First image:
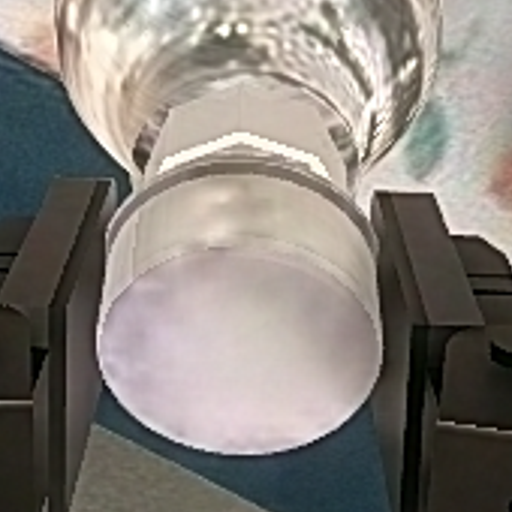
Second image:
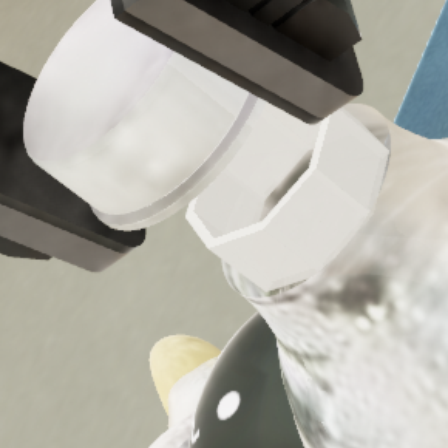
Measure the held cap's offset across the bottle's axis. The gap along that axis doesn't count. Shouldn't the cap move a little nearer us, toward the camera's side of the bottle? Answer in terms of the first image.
No
